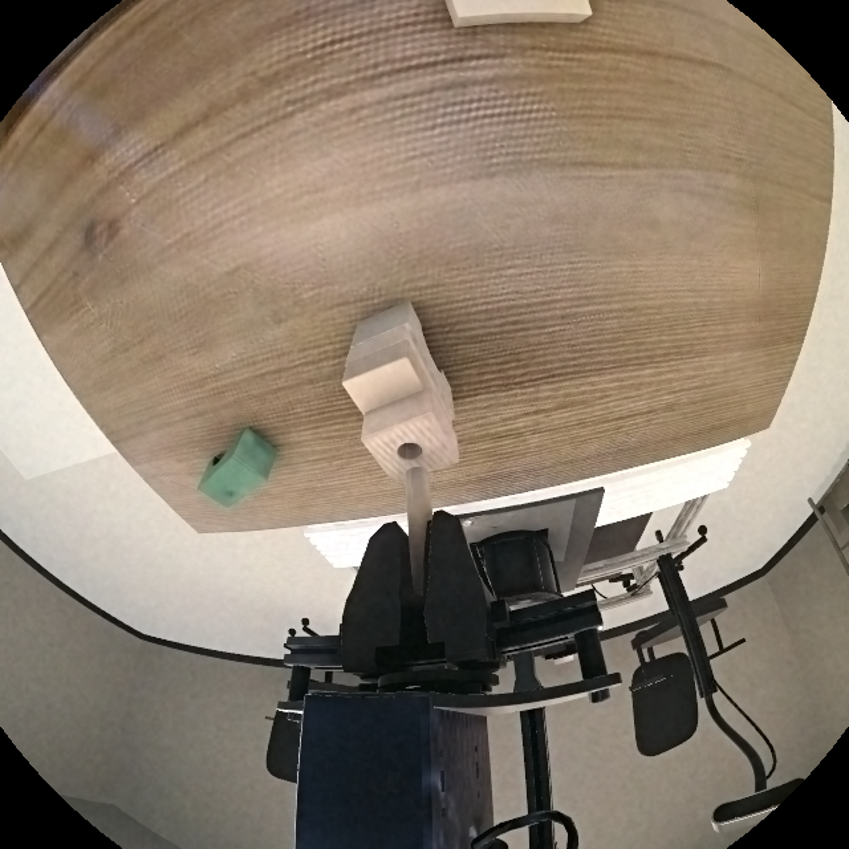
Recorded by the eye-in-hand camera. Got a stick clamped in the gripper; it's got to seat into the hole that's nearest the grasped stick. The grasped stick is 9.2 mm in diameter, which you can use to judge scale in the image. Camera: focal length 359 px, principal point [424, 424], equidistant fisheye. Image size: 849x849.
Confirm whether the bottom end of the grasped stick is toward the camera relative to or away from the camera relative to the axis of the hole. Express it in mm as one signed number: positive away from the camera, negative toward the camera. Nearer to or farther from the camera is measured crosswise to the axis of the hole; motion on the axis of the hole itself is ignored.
5.5

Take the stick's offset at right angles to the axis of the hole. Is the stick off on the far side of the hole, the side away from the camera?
Yes

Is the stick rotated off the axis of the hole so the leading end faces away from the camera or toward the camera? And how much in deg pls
toward, 7°

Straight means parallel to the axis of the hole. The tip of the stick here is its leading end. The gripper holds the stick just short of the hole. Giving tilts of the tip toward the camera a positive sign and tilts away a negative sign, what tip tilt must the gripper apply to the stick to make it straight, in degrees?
-7°

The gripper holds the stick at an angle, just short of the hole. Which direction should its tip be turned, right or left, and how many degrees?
Right, 3 degrees

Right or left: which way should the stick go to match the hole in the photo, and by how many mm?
Left, 2.6 mm

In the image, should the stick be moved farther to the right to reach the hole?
No
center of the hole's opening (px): [409, 452]
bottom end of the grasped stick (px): [416, 473]
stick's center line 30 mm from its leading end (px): [422, 543]
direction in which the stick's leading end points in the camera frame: [-0.08, -0.74, 0.67]
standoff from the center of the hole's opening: 6.2 mm
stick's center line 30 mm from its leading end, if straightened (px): [418, 539]
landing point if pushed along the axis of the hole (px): [416, 461]
